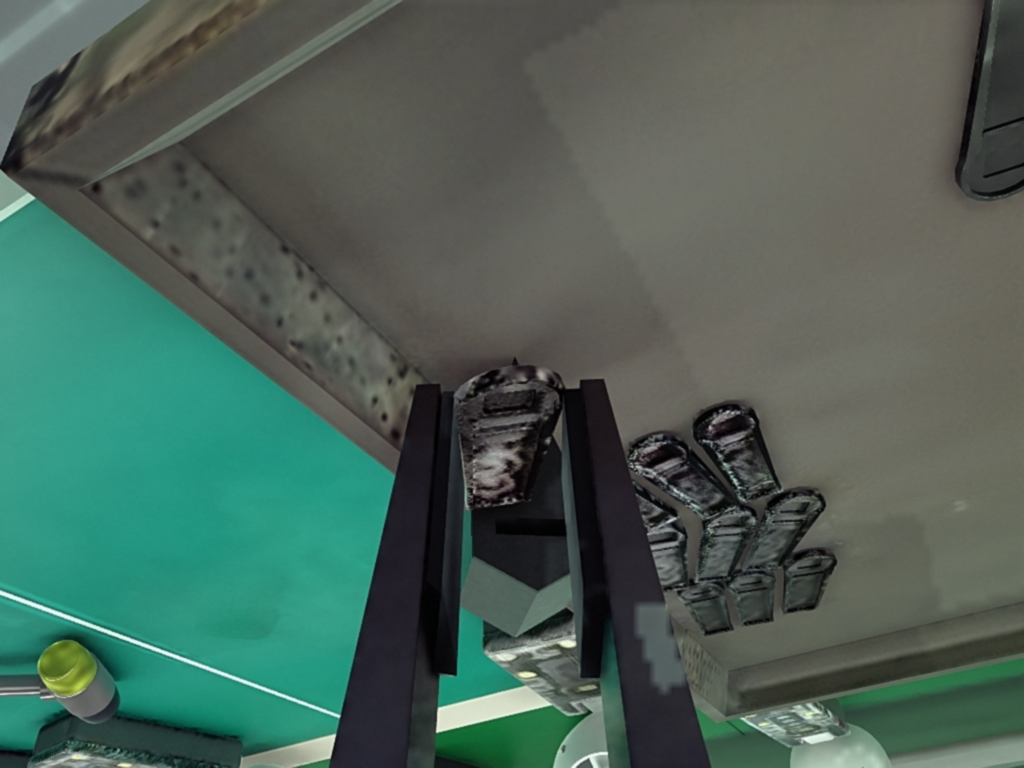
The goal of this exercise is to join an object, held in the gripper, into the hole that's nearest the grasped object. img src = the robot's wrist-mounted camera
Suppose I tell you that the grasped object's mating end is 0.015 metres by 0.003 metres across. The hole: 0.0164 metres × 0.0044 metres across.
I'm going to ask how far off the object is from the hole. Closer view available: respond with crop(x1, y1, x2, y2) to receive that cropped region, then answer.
crop(330, 300, 660, 630)
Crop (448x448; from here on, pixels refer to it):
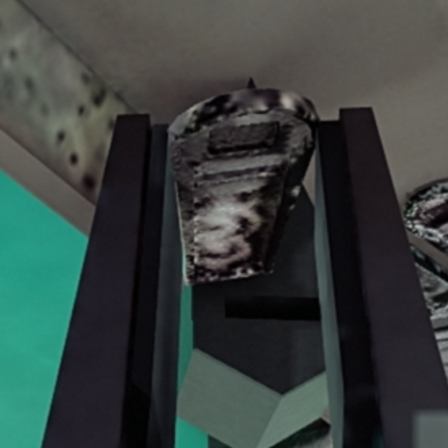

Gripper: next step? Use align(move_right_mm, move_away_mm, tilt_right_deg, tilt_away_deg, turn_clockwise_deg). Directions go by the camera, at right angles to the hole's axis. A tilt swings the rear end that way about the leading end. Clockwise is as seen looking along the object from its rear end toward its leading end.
align(9.2, -1.9, 4, 13, 8)

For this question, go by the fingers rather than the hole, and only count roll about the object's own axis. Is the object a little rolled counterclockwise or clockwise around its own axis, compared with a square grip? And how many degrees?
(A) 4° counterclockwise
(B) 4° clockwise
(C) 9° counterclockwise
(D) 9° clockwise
C

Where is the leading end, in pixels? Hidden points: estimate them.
(227, 271)

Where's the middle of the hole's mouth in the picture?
(273, 307)

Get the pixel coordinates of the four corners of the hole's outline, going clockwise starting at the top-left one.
(223, 294), (320, 297), (323, 321), (225, 317)

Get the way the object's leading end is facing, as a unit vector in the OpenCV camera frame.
[-0.06, 0.50, 0.87]

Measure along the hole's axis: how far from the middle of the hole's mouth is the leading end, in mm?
2.1 mm
